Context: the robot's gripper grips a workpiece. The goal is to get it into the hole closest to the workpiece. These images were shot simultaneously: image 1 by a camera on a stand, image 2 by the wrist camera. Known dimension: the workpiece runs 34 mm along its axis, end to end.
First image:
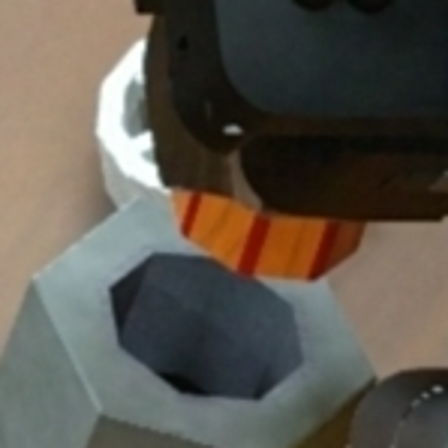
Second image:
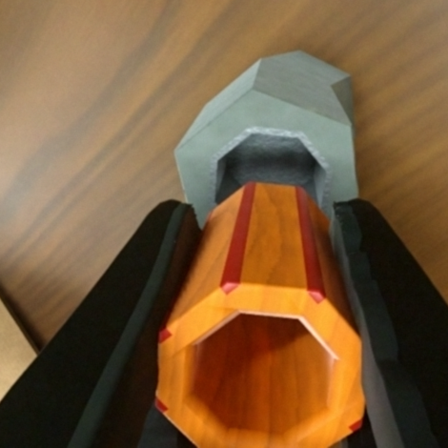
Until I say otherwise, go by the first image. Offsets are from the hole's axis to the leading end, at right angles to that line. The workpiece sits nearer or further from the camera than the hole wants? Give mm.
Nearer, 1.5 mm.
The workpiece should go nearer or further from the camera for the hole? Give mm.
Further, 1.5 mm.
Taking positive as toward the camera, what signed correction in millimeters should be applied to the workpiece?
-1.5 mm
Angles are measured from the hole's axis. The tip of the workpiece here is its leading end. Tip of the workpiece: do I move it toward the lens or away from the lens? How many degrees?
Away from the lens, 6°
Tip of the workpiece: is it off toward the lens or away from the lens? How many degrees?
Toward the lens, 6°
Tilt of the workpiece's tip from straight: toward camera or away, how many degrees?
Toward, 6°
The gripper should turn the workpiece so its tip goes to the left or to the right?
So the tip goes to the left.
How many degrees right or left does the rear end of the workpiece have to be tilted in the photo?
3° right.
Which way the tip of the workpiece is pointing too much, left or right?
It points too much to the right.
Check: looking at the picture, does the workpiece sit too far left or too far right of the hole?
Too far right
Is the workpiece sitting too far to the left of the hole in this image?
No
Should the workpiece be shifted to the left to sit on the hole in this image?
Yes
